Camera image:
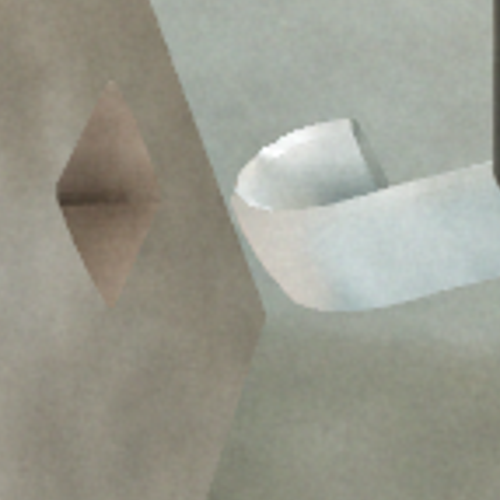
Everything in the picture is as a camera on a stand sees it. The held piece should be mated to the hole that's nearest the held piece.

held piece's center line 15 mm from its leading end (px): (432, 193)
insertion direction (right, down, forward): [-0.98, 0.01, 0.18]
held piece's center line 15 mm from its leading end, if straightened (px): (439, 229)
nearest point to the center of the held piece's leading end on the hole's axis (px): (239, 189)
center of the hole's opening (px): (112, 193)

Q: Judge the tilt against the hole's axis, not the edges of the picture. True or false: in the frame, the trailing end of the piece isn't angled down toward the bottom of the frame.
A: True

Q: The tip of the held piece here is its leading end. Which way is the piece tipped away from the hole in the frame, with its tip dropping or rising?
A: dropping
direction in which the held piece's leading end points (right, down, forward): [-0.95, 0.19, 0.25]

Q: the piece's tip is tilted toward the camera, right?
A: no
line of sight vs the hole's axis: 64 deg

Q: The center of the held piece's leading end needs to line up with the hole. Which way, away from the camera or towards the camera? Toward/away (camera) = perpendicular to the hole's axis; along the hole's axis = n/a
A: towards

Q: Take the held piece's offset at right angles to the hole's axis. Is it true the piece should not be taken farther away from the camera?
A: Yes
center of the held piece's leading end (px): (255, 234)
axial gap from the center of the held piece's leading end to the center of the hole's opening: 10.6 mm
